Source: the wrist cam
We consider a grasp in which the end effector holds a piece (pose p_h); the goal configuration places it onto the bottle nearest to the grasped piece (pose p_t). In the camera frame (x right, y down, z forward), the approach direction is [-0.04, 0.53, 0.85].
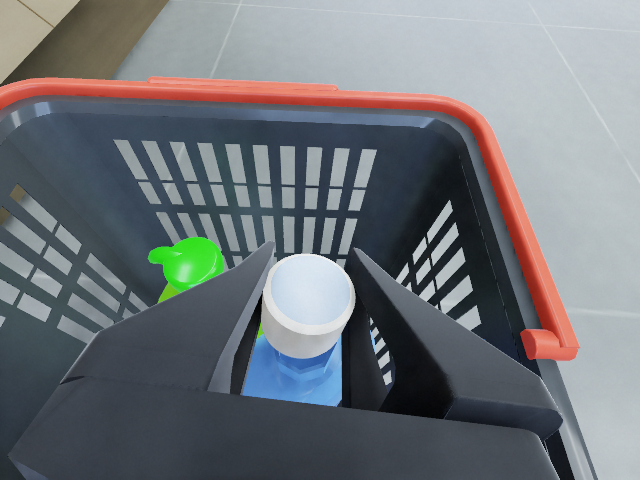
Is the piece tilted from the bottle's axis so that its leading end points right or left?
left
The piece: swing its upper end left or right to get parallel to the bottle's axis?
left
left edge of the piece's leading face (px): (260, 317)
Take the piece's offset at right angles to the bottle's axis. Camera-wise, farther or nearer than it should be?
Farther
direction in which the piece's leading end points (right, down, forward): [-0.18, 0.64, 0.75]
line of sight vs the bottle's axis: 15.3°
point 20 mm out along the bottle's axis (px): (303, 322)
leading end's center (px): (301, 318)
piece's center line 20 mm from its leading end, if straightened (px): (301, 297)
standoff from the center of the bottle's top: 5.2 mm
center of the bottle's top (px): (303, 339)
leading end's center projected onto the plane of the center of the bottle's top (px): (302, 323)
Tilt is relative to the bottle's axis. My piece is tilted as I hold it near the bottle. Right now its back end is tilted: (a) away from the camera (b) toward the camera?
a
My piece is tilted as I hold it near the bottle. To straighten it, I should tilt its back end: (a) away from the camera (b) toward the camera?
b
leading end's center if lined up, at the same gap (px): (303, 335)
